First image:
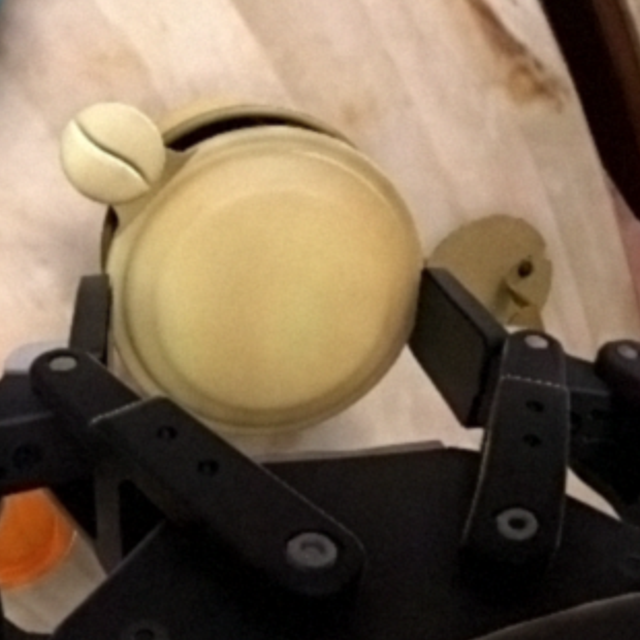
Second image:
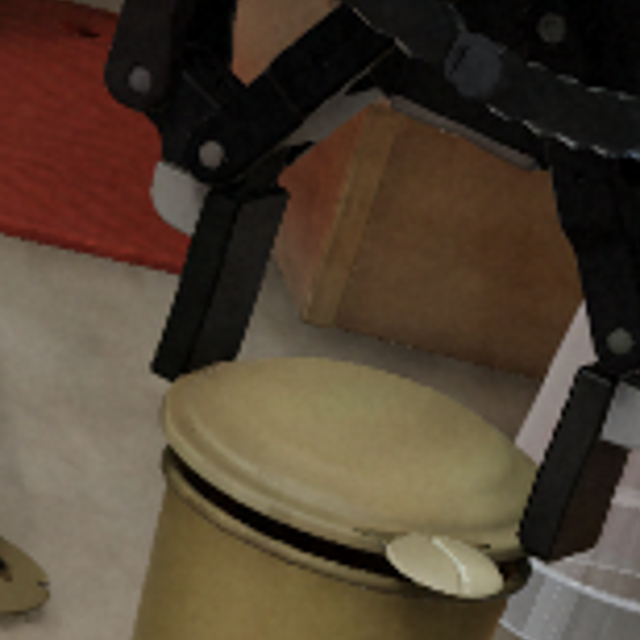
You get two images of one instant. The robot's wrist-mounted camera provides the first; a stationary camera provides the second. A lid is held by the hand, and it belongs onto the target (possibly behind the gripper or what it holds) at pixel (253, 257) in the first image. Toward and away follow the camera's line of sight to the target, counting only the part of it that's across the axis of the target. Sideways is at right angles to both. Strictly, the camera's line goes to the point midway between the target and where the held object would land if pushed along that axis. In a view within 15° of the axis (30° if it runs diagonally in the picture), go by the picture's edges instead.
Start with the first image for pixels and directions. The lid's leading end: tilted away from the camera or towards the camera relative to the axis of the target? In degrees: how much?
Away, 4.9 degrees

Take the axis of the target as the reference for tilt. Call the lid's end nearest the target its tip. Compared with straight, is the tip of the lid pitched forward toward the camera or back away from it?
The tip is pitched back away from the camera.

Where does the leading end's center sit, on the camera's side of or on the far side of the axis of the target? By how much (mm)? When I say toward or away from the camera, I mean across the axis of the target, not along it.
Far side, 7 mm

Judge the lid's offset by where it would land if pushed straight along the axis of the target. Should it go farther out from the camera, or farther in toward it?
Farther in toward the camera, 7 mm.
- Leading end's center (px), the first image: (268, 290)
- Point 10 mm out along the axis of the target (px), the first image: (261, 274)
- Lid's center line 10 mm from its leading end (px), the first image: (277, 306)
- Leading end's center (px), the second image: (358, 467)
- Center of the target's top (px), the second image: (347, 506)
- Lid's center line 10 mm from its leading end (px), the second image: (373, 418)
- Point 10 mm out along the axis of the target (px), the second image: (364, 456)
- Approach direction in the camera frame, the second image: [-0.30, 0.88, 0.36]
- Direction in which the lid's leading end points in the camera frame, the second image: [-0.28, 0.86, 0.44]
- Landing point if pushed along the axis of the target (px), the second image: (349, 496)
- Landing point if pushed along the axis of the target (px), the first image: (263, 280)

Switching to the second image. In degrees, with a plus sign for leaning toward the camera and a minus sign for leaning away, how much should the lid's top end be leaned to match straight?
-5.0°

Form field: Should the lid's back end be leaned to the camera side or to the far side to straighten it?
The back end should be leaned 5.0° to the far side.
